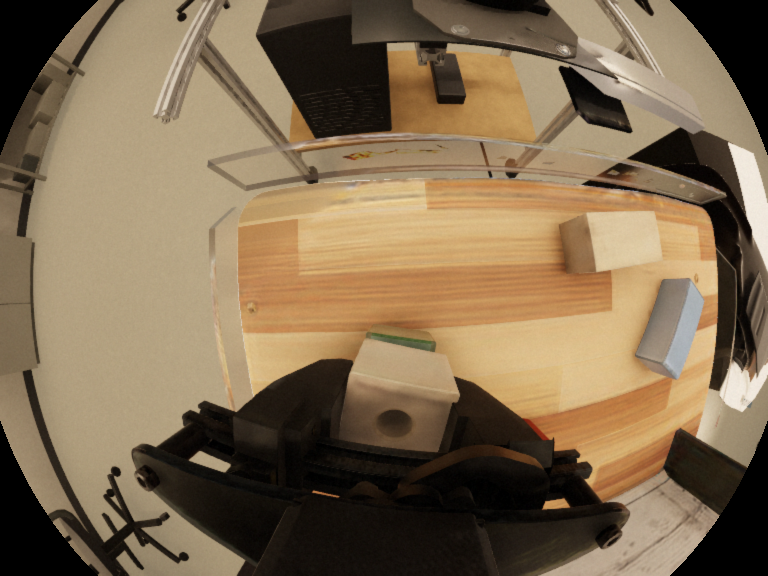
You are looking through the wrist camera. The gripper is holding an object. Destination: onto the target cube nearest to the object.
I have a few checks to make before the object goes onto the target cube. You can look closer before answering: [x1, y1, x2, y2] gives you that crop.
[290, 300, 450, 460]
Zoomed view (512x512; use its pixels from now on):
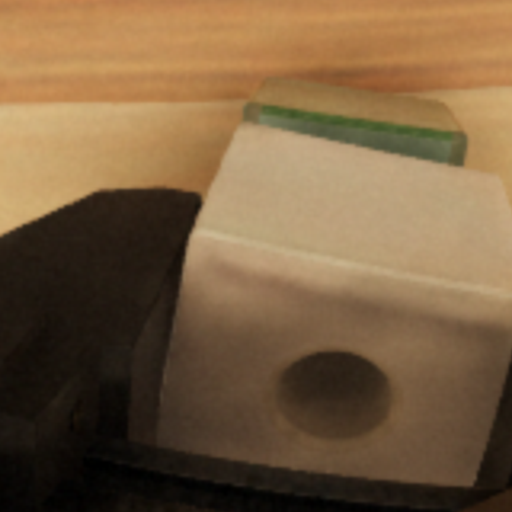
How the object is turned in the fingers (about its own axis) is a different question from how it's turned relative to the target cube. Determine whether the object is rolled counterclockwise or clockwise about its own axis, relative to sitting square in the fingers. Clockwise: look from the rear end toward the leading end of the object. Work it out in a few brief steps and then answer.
Across its leading end, its midline runs from (216, 230) to (468, 282)
Square in the fingers, that would run from (214, 239) to (471, 273)
So it's rolled about 5° clockwise
Answer: clockwise
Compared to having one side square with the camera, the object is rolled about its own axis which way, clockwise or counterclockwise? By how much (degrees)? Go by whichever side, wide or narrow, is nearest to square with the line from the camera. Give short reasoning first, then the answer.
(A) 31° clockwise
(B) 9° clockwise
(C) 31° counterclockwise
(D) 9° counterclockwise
Across its leading end, its midline runs from (216, 230) to (468, 282)
Square to the camera, that would run from (214, 247) to (472, 265)
So it's rolled about 9° clockwise
Answer: B
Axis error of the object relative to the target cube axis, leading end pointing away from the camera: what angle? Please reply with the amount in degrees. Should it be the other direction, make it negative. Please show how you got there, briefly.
Leading end at (343, 258)
20 mm back along its center line: (335, 354)
If it were straight, that would be at (341, 325)
The difference has a component of 29.6 px away from the camera
At about 9.28 px/mm, that's 29.6 / 9.28 = 3.2 mm
Its rear end leans asin(3.2 / 20) = 9° that way, so its leading end points toward the camera
Answer: -9
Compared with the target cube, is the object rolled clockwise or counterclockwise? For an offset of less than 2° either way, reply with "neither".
clockwise
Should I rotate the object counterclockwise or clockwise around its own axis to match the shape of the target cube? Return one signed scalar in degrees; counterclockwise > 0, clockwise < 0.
4
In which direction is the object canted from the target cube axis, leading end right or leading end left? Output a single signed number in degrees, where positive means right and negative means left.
1
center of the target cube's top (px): (340, 228)
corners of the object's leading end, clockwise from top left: (239, 116), (503, 173), (435, 379), (196, 329)
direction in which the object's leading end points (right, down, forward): [0.08, -0.16, 0.98]
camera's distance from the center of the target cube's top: 11.7 cm
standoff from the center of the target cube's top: 11.5 mm
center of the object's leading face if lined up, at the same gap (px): (339, 257)
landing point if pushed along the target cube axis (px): (343, 229)
